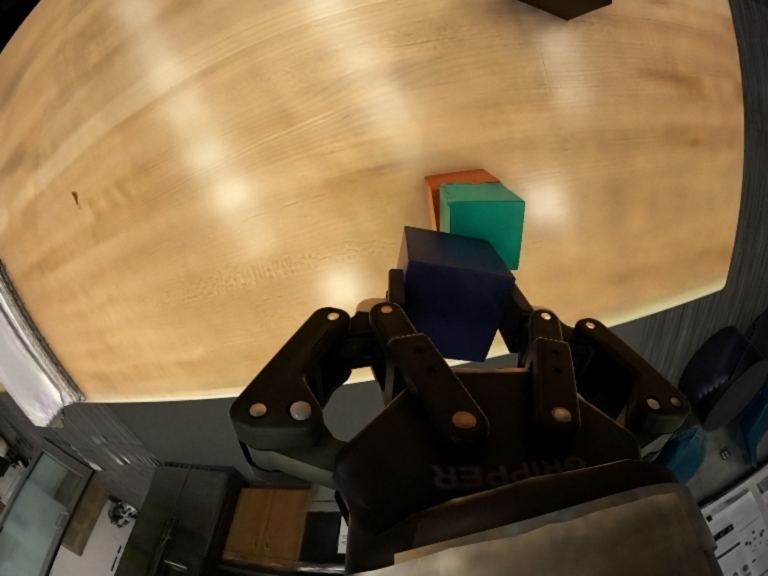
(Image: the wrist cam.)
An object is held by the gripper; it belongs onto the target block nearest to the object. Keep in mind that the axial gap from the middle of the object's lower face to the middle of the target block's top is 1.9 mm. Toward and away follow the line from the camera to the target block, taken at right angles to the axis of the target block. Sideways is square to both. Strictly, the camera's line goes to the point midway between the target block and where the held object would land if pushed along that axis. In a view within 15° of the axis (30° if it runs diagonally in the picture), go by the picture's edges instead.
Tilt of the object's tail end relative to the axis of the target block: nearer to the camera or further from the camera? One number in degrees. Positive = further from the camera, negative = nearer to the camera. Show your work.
If it were straight, the object would be seen about 28° from end-on
It's seen about 26° from end-on
Its tail end leans 28 - 26 = 2° nearer to the camera, so its leading end points further from the camera
So: -2
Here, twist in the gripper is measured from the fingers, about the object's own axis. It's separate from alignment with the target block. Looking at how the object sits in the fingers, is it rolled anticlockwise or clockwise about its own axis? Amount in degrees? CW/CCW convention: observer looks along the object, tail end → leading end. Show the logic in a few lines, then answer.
Across its leading end, its midline runs from [397, 265] to [477, 277]
Square in the fingers, that would run from [396, 269] to [478, 274]
So it's rolled about 6° clockwise
So: clockwise, 6°
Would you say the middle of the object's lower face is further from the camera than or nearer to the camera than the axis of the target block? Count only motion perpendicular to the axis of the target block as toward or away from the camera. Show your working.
Leading end at [438, 271], target block at [485, 237]
Gap along the axis ≈ 1.9 mm
Pushed straight on, it lands at [438, 270]
Its miss has a component of 10.2 px further from the camera
Scale that way ≈ 1.54 px/mm
Offset = 10.2 / 1.54 = 6.6 mm
So: further
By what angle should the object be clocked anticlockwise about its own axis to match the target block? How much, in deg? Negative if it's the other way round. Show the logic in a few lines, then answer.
Across its leading end, its midline runs from [397, 265] to [477, 277]
Matched to the target block, that would run from [396, 273] to [479, 269]
So it's rolled about 12° clockwise
So: 12
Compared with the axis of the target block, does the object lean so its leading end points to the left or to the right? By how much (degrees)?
left, 1°
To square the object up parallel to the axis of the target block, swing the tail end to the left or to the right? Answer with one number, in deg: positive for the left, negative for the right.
1
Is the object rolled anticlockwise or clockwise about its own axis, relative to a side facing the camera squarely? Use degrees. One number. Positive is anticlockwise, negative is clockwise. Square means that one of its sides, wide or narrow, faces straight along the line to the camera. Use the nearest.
-27
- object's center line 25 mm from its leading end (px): [443, 292]
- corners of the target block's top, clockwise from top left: [447, 201], [526, 200], [518, 270], [446, 273]
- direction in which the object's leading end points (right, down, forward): [0.02, -0.47, 0.88]
